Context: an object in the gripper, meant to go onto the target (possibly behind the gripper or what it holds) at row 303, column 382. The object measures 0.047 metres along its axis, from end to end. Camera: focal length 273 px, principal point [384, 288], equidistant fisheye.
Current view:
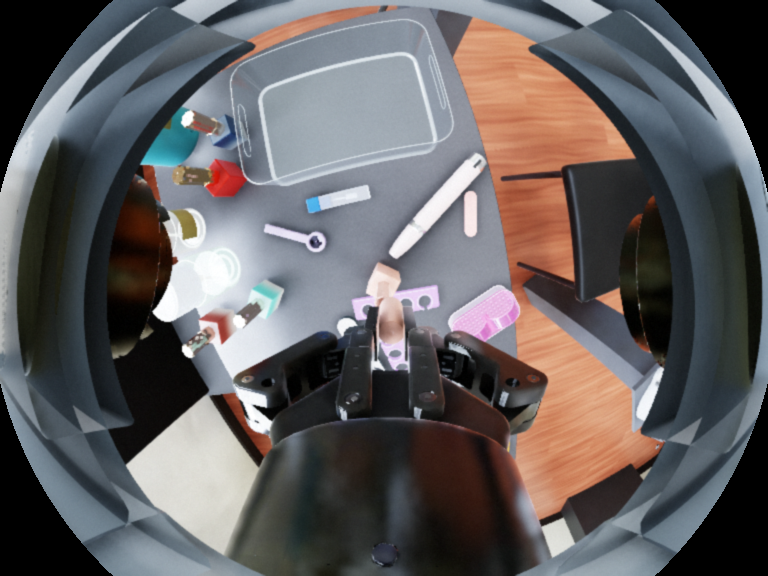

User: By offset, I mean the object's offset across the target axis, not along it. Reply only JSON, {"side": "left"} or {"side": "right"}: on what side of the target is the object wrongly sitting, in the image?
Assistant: {"side": "right"}
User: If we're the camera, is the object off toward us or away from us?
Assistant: away from us
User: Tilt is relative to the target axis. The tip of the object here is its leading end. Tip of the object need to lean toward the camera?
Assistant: Yes
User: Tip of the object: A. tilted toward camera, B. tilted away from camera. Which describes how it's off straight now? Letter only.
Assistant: B
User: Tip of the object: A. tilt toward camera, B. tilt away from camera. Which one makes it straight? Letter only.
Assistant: A
